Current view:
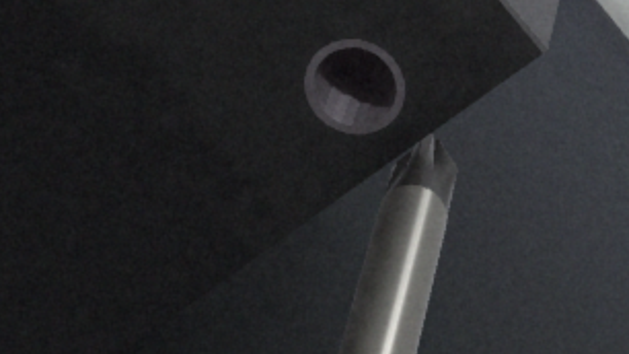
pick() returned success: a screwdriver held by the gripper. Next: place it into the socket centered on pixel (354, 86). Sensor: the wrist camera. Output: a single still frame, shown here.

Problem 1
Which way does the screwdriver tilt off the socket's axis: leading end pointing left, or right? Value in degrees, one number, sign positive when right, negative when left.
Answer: -1

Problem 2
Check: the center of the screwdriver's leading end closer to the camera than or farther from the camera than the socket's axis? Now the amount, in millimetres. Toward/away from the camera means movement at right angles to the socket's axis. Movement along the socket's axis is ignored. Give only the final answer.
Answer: closer, 3 mm

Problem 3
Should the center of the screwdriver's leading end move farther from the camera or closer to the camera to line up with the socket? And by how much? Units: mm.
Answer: farther, 3 mm

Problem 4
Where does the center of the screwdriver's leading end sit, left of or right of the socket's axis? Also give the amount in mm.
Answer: right, 8 mm

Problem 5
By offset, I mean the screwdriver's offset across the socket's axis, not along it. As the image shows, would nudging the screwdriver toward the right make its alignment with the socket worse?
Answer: Yes

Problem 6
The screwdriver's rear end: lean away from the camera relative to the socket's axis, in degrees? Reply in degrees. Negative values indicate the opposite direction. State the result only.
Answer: 1
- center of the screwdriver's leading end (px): (431, 141)
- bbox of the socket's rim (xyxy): [313, 47, 396, 126]
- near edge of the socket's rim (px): (367, 49)
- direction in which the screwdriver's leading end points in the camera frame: [0.09, -0.54, 0.84]
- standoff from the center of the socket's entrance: 11 mm
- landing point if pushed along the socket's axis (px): (447, 88)
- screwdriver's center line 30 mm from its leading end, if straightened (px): (379, 316)
